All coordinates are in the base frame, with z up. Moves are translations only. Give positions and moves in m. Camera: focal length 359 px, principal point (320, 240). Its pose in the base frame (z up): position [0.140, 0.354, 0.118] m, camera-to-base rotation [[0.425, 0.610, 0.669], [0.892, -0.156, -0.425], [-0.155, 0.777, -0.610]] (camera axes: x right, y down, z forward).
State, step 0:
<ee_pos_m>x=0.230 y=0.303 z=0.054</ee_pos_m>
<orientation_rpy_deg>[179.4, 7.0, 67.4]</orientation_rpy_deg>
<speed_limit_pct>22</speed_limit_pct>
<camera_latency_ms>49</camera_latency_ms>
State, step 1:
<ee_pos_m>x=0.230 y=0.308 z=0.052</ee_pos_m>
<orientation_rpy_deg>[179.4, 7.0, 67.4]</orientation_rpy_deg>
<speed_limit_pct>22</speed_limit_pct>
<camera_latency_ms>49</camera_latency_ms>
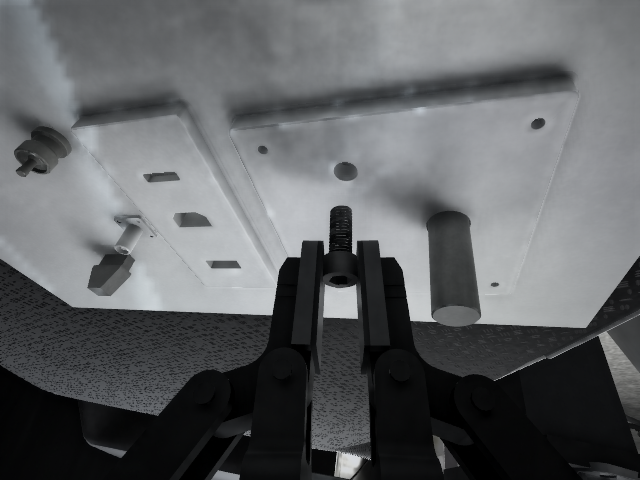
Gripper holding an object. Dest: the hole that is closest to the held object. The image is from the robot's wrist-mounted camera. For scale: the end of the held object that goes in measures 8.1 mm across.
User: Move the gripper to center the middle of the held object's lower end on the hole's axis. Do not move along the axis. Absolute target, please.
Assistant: x=0.222 y=0.312 z=0.052

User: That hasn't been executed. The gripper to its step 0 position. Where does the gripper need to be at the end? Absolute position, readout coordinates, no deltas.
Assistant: x=0.230 y=0.303 z=0.054
